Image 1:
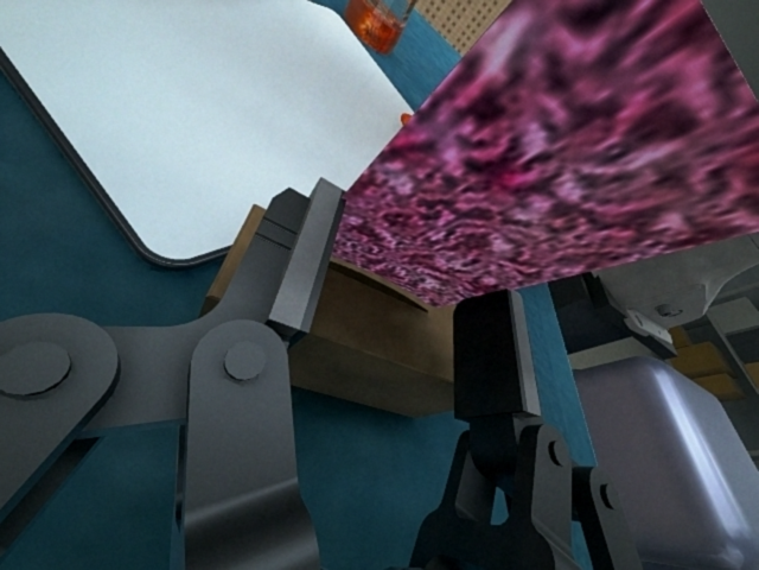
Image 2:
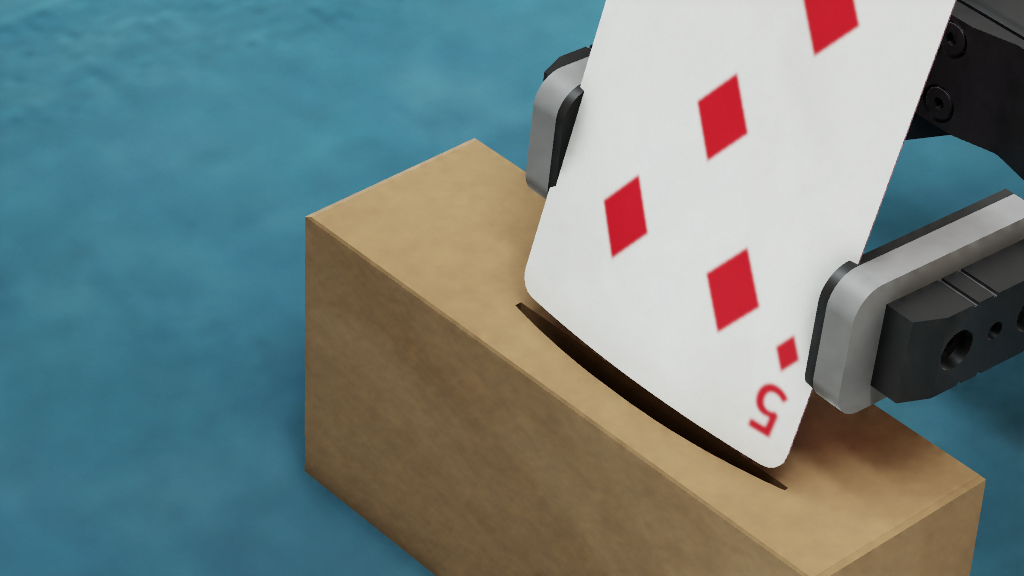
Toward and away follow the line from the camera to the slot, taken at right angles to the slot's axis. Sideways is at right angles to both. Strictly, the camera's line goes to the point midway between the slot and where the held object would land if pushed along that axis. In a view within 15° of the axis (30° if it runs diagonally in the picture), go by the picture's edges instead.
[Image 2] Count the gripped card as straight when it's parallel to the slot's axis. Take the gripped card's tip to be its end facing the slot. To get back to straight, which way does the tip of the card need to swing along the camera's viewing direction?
Away from the camera

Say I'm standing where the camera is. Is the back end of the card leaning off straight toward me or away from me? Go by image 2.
Away

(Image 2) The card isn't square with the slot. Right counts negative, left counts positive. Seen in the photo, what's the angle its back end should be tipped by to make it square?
12°
